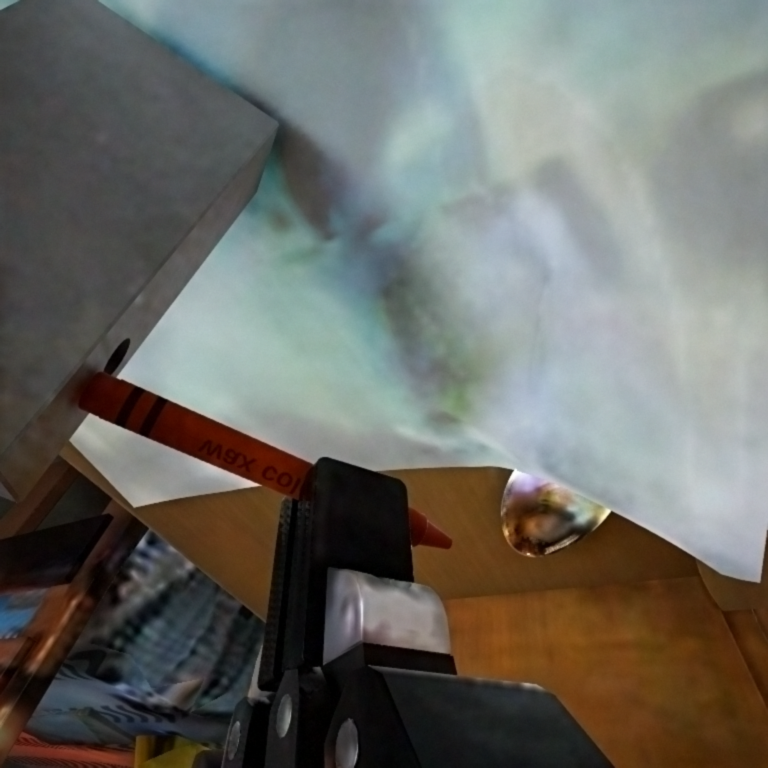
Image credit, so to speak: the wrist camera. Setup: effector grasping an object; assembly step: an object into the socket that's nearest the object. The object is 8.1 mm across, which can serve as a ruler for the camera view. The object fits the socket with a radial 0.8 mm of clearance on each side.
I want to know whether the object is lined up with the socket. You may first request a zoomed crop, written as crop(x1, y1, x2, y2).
crop(10, 240, 290, 520)
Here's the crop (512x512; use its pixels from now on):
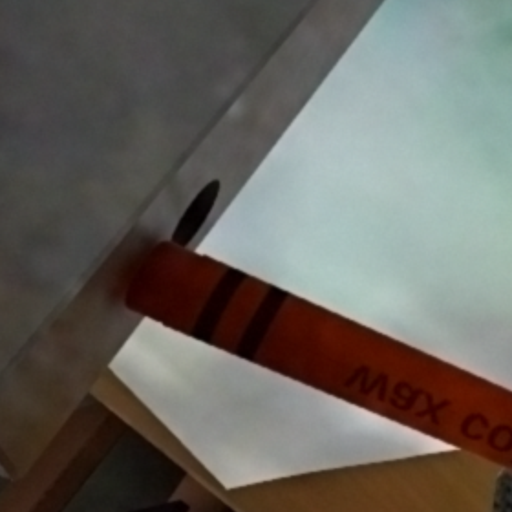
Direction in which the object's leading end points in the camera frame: [-0.85, -0.44, -0.29]

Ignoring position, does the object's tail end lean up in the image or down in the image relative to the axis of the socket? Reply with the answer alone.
Up

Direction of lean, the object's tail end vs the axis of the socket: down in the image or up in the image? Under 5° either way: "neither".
neither

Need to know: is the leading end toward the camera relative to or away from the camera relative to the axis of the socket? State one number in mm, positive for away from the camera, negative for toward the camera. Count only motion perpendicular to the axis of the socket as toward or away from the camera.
-7.1

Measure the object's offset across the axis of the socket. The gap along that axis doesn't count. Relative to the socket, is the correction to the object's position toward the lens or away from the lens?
Away from the lens
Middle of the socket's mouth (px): (194, 217)
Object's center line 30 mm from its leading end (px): (422, 391)
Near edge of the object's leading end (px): (135, 269)

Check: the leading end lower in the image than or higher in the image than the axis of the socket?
Lower

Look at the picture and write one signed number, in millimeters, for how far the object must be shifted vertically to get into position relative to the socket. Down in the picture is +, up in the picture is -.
-7.3 mm
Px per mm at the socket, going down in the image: 9.3
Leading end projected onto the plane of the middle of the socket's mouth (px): (140, 270)
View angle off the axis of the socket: 77.2°
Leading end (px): (144, 272)
